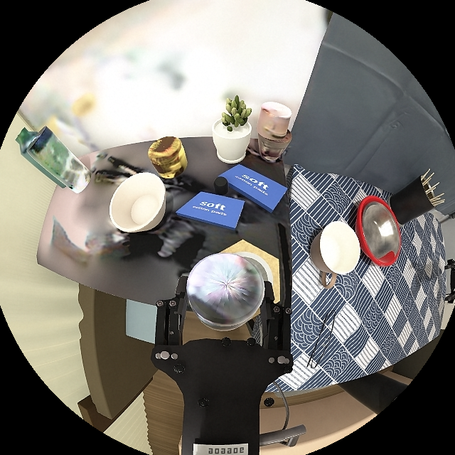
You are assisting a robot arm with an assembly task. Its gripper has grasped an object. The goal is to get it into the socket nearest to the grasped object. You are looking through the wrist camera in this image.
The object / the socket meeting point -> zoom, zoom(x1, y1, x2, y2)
zoom(160, 240, 300, 380)
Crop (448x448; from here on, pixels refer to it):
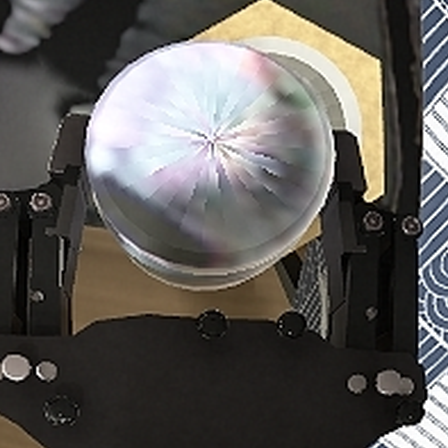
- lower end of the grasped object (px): (202, 198)
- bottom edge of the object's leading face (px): (204, 290)
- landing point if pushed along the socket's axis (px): (205, 185)
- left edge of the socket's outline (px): (185, 132)
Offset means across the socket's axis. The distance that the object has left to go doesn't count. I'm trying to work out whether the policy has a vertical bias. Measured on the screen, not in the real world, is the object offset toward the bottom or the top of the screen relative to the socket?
Bottom
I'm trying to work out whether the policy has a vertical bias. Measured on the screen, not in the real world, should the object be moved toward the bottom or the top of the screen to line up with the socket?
Top
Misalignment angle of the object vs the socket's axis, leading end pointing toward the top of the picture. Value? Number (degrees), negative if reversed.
-24
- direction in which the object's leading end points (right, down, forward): [-0.07, 0.67, 0.74]
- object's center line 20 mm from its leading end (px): (205, 179)
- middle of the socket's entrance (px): (267, 131)
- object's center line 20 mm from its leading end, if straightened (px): (200, 207)
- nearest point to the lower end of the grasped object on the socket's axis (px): (277, 132)
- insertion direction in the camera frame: [0.00, 0.31, 0.95]
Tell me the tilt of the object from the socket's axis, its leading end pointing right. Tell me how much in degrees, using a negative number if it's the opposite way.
-4
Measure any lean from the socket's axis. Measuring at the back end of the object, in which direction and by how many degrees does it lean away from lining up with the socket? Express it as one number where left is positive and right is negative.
-4°
